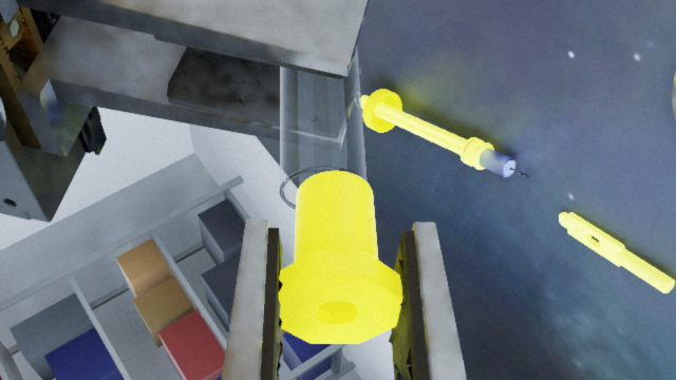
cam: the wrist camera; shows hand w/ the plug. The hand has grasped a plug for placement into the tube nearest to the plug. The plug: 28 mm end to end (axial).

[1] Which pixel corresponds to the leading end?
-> (334, 195)
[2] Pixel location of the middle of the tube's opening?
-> (323, 192)
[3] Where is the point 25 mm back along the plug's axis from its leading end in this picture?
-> (337, 296)
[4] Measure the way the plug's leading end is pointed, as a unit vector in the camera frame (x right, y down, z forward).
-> [-0.02, -0.75, 0.66]
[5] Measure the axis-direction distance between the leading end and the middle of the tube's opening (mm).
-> 2.7 mm
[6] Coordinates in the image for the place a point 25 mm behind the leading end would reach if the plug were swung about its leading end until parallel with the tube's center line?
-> (339, 307)
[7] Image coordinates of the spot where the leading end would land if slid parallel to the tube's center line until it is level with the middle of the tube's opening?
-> (334, 184)
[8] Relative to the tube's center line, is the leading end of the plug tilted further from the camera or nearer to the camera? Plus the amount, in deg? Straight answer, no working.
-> Further, 10 degrees
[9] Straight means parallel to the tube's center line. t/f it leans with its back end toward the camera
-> true
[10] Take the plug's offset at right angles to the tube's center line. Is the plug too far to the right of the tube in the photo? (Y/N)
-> Y
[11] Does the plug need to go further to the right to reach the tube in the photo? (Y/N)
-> N
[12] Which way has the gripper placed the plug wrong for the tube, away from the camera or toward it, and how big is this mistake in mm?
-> Toward the camera, 3.1 mm.
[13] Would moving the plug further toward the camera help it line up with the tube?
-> No
